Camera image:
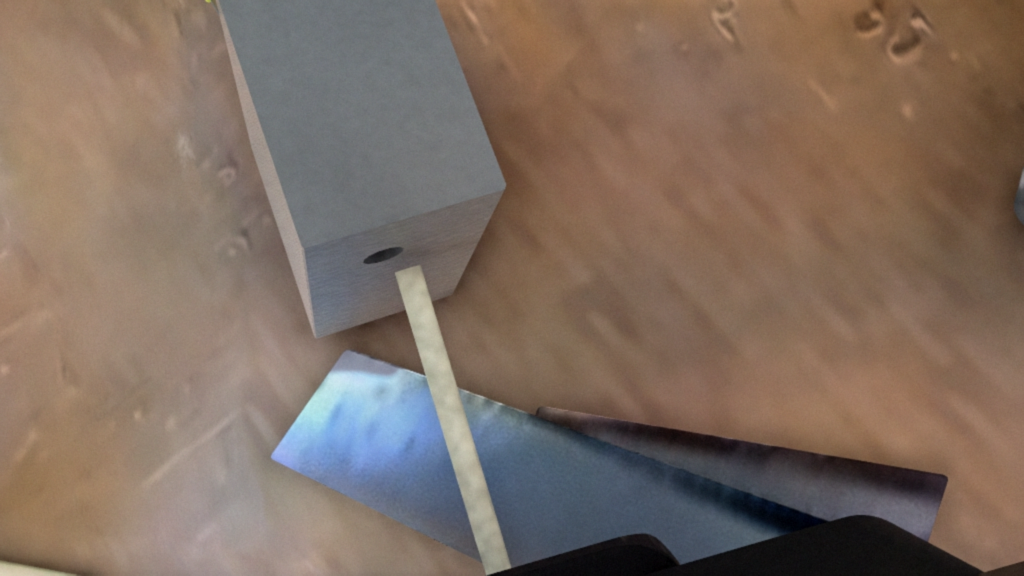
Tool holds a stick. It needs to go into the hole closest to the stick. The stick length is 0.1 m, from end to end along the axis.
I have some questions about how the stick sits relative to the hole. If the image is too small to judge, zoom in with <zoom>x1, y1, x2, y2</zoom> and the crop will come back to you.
<zoom>290, 210, 490, 410</zoom>
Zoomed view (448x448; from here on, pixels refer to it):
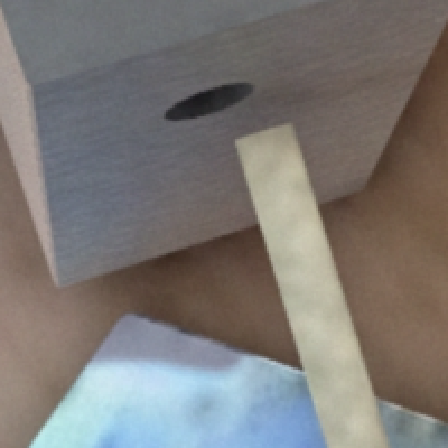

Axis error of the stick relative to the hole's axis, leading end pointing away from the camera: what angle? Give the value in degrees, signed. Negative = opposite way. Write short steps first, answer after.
If it were straight, the stick would be seen about 77° from end-on
It's seen about 87° from end-on
Its tail end leans 87 - 77 = 10° away from the camera, so its leading end points toward the camera
Answer: -10

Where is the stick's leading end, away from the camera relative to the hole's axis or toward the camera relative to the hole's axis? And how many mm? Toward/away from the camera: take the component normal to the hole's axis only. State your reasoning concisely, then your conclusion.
Leading end at [263, 132], hole at [209, 102]
Gap along the axis ≈ 2.4 mm
Pushed straight in, it lands at [253, 104]
Its miss has a component of 16.6 px away from the camera
Scale that way ≈ 3.16 px/mm
Offset = 16.6 / 3.16 = 5.3 mm
Answer: away, 5.3 mm

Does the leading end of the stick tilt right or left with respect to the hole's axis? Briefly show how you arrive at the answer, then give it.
Leading end at [263, 132]
20 mm back along its center line: [336, 372]
If it were straight, that would be at [347, 368]
The difference has a component of 12.0 px left
At about 12.77 px/mm, that's 12.0 / 12.77 = 0.9 mm
Its tail end leans asin(0.9 / 20) = 3° that way, so its leading end points right
Answer: right
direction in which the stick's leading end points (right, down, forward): [-0.29, -0.96, 0.00]
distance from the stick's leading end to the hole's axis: 6.1 mm
